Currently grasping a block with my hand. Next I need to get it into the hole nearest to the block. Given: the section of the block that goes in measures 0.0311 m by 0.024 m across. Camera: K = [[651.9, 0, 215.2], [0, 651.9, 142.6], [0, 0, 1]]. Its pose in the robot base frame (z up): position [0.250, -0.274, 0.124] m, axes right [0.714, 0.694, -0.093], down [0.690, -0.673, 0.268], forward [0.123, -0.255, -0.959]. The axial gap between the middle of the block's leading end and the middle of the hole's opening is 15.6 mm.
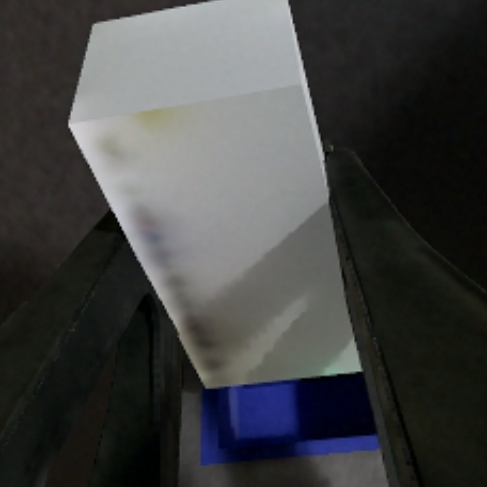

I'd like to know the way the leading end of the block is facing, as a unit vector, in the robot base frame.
[0.73, -0.51, -0.45]
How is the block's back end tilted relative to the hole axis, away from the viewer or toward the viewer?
Toward
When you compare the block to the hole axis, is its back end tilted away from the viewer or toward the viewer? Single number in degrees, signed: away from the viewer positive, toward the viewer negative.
-2
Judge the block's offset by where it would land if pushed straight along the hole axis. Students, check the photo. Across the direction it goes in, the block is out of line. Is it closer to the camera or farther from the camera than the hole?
Farther
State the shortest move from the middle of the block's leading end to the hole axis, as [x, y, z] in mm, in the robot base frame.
[1.3, -1.0, 3.6]
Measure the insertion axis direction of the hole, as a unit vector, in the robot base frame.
[0.75, -0.52, -0.42]
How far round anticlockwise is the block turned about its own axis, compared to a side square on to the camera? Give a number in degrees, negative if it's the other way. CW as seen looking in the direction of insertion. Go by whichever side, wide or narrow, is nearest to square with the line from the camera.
-8
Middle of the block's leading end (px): (281,322)
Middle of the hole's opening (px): (293,382)
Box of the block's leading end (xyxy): [205, 263, 370, 388]
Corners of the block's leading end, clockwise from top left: (205,282), (349,263), (370,370), (205,388)
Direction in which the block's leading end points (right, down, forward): [0.21, 0.73, 0.65]
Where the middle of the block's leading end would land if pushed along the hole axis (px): (292,365)
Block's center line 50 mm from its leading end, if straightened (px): (230,128)
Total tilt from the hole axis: 2 degrees
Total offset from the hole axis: 4.0 mm
